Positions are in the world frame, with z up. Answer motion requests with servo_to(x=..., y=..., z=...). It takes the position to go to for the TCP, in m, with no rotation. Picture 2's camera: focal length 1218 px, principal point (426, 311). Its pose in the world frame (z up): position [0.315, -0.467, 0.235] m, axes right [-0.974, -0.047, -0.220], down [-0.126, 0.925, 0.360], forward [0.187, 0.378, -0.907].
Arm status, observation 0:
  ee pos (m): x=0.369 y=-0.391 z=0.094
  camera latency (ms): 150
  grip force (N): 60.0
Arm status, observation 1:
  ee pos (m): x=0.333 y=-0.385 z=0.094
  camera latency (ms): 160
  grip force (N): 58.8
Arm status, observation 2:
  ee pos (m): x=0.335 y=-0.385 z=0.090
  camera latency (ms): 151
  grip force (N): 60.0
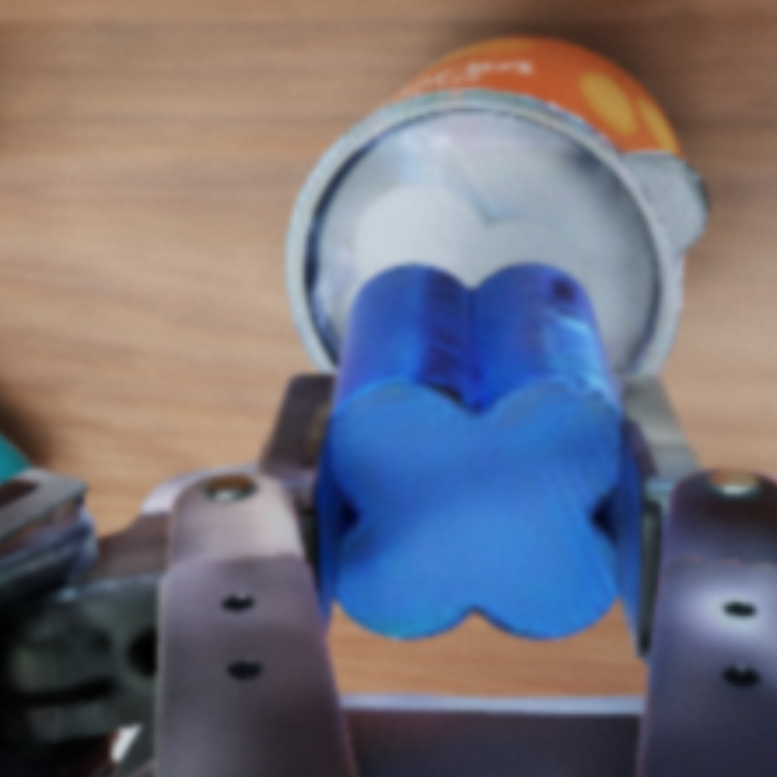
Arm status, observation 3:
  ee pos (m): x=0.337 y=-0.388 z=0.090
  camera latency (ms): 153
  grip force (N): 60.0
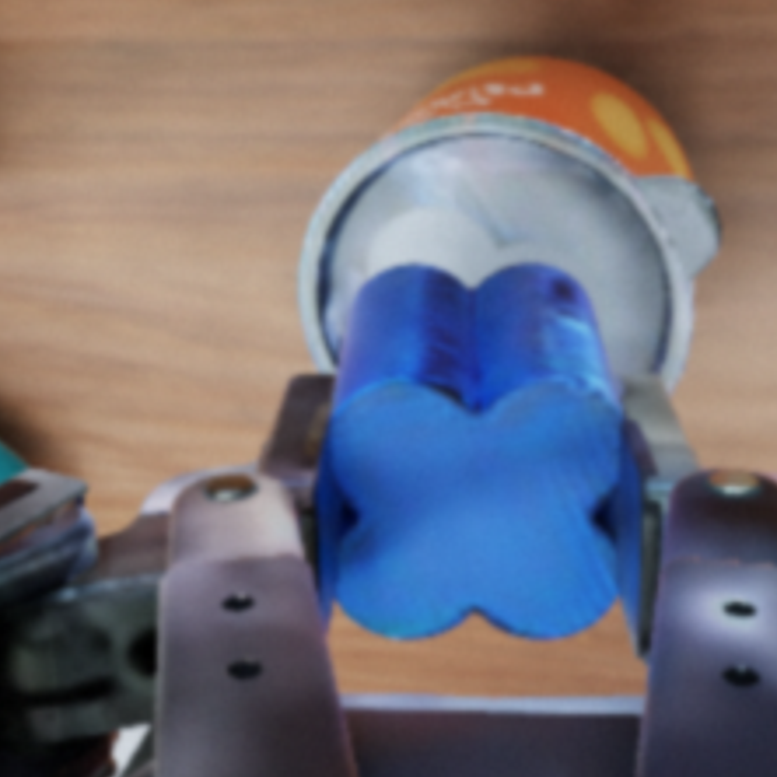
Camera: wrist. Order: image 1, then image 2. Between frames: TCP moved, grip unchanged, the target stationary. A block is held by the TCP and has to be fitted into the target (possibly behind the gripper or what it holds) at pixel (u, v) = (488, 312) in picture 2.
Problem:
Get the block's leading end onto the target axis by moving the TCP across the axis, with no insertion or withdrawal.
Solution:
servo_to(x=0.337, y=-0.393, z=0.090)

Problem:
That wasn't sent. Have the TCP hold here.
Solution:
servo_to(x=0.337, y=-0.388, z=0.090)
